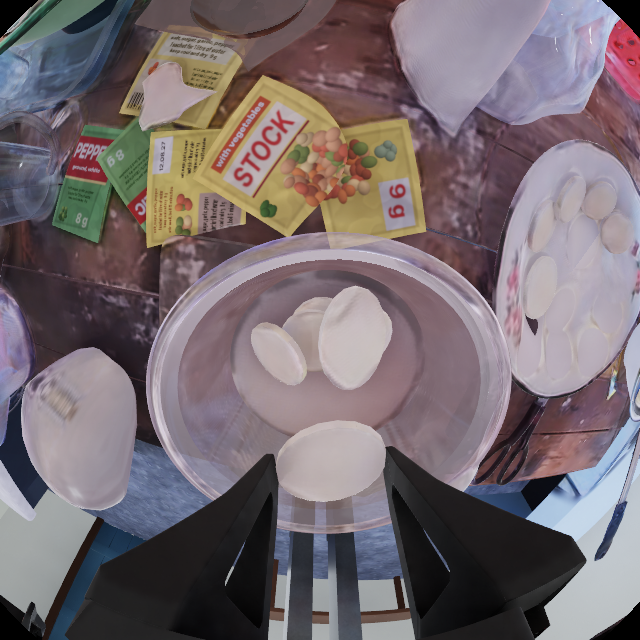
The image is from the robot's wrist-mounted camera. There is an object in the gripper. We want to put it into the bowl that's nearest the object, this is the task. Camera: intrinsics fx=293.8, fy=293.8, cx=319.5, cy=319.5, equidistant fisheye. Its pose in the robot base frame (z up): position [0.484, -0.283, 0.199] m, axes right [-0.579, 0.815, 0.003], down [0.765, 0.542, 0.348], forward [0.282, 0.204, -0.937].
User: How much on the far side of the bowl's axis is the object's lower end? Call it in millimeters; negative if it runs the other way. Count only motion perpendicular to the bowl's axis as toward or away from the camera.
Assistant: -8.8
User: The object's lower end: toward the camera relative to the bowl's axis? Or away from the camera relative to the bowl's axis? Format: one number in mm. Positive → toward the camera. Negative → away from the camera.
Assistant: +8.8
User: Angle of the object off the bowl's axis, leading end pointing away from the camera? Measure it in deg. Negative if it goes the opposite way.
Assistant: +4
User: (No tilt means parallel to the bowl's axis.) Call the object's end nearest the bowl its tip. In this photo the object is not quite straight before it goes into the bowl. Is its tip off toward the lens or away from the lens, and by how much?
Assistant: Away from the lens, 4°
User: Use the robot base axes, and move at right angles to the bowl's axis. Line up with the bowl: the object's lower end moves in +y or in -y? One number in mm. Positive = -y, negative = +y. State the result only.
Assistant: -6.6
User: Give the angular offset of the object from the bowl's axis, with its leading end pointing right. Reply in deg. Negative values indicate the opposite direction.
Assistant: 0
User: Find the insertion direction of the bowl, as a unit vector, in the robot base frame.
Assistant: [0.00, 0.00, -1.00]
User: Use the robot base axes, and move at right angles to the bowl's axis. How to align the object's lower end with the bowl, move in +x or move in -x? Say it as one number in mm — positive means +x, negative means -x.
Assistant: +5.9
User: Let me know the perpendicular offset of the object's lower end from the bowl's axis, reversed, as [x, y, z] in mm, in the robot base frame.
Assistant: [5.9, 6.6, 0.0]
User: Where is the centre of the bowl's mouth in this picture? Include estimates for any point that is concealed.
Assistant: [332, 441]
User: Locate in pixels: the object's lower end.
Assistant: [330, 460]
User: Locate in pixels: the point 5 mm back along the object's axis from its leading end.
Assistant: [330, 469]
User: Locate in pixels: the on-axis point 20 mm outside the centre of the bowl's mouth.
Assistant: [334, 475]
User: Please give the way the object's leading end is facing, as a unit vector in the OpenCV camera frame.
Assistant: [-0.01, -0.29, 0.96]
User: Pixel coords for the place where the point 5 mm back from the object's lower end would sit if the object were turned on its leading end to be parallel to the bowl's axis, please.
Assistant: [330, 470]
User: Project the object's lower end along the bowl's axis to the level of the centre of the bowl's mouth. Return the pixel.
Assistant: [328, 427]
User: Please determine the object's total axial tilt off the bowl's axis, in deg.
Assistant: 4
